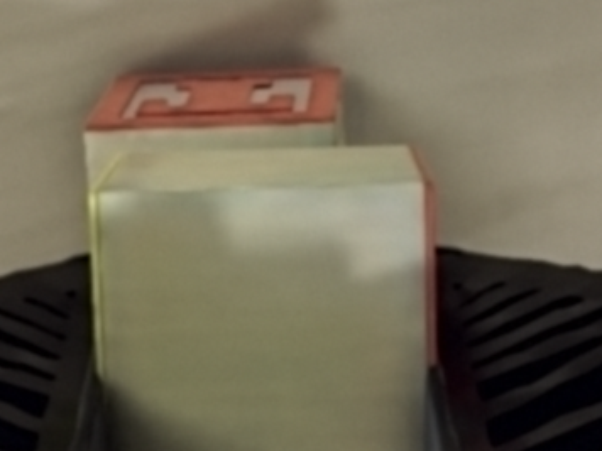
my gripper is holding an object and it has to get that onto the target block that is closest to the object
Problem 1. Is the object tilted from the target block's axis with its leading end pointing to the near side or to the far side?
Far side
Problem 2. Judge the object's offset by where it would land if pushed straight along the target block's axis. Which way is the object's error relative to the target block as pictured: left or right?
Right
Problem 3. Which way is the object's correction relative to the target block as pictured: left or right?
Left
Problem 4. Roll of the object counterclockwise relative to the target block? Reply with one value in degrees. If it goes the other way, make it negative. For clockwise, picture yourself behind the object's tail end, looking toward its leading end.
-1
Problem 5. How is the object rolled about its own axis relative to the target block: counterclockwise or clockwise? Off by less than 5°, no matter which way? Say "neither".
neither
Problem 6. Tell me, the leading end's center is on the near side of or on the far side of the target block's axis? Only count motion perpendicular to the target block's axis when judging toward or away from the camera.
Near side
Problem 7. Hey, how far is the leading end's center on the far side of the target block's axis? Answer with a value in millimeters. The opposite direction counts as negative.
-6.0
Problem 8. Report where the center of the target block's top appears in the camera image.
[216, 246]
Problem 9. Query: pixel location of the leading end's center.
[271, 289]
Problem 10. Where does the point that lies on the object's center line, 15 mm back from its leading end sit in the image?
[269, 318]
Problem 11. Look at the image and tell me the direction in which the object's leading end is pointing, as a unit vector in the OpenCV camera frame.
[-0.03, -0.16, 0.99]
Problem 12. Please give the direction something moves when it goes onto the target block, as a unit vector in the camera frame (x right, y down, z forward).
[0.01, -0.28, 0.96]
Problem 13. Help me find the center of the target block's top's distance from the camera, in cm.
23.7 cm
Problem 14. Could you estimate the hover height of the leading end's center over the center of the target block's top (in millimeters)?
29.3
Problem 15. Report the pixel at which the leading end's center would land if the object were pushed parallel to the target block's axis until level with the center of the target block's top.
[286, 213]
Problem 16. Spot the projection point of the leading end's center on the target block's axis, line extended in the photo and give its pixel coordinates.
[192, 326]
